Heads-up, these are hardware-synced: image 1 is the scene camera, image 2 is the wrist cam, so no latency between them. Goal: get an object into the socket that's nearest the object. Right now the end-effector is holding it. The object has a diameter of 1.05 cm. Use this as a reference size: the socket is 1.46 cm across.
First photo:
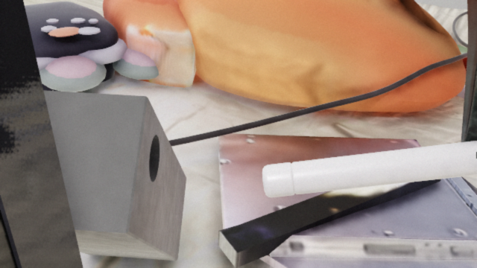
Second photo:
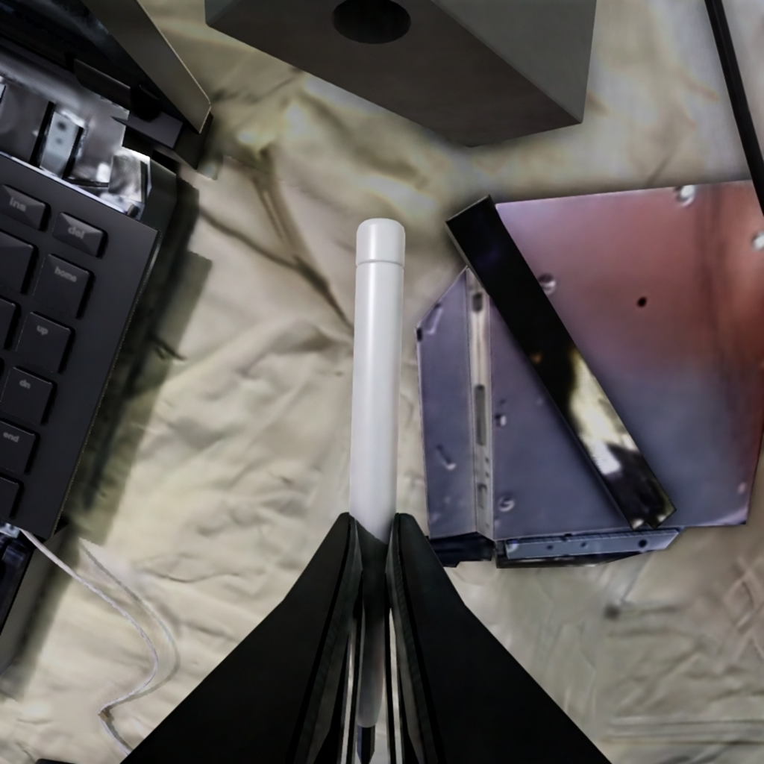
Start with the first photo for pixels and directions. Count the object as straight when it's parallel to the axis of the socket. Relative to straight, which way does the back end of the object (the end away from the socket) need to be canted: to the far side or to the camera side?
Far side
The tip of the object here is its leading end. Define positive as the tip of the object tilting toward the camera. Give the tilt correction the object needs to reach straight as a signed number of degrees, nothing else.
7
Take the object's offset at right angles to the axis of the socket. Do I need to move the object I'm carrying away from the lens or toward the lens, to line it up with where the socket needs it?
I need to move it toward the lens.
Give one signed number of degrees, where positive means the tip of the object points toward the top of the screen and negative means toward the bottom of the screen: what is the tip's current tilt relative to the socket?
-10
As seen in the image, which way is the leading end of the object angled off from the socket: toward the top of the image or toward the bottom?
bottom
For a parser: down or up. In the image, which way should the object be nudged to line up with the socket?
up
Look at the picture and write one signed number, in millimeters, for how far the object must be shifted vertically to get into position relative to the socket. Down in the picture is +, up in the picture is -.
-5.2 mm
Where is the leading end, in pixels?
[263, 181]
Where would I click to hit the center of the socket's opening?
[154, 158]
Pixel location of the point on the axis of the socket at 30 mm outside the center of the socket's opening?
[250, 164]
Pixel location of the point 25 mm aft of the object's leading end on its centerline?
[342, 172]
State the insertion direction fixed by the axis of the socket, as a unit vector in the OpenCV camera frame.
[-1.00, -0.06, 0.03]
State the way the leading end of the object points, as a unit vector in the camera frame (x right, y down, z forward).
[-0.98, 0.12, 0.13]
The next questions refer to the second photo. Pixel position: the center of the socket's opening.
[371, 22]
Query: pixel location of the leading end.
[381, 224]
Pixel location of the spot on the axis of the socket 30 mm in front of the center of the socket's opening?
[367, 194]
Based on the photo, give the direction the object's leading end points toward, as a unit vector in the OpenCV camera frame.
[0.03, -1.00, 0.00]
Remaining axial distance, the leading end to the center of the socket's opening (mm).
34.4 mm
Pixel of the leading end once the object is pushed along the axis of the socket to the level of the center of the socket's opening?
[386, 46]
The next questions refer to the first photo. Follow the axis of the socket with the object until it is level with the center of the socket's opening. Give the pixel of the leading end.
[157, 175]
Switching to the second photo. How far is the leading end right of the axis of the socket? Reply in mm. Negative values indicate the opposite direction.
3.0
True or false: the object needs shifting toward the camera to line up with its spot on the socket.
True
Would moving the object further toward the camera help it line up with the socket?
Yes
